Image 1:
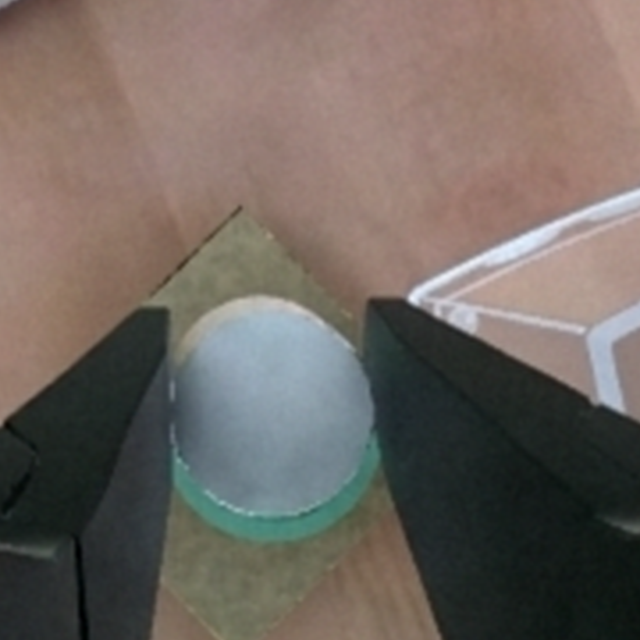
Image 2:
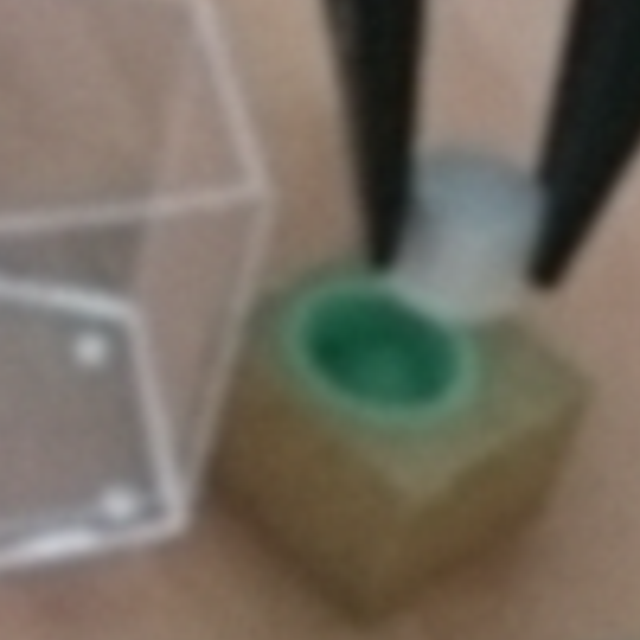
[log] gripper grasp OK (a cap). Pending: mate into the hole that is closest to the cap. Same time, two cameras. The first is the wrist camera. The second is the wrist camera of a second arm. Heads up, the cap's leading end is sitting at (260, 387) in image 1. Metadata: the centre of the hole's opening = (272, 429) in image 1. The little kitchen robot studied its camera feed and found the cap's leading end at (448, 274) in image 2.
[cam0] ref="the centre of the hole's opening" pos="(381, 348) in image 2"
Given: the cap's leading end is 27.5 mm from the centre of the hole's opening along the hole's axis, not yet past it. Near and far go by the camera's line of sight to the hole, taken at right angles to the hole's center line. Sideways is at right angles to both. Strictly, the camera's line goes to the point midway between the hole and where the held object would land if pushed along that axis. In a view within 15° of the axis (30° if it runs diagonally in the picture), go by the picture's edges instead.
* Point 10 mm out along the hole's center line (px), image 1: (278, 443)
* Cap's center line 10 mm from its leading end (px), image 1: (266, 400)
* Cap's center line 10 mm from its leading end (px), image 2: (465, 227)
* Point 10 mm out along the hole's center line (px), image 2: (395, 306)
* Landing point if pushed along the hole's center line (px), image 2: (406, 395)
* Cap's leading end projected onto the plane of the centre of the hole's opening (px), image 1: (247, 361)
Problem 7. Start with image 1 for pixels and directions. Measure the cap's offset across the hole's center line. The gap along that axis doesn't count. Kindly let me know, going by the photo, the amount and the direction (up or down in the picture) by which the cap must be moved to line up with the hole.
Down, 10.7 mm
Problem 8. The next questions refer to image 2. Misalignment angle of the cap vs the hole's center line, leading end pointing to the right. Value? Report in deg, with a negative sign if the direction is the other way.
-0.3
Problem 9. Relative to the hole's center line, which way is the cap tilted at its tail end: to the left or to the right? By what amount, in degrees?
0.3° right
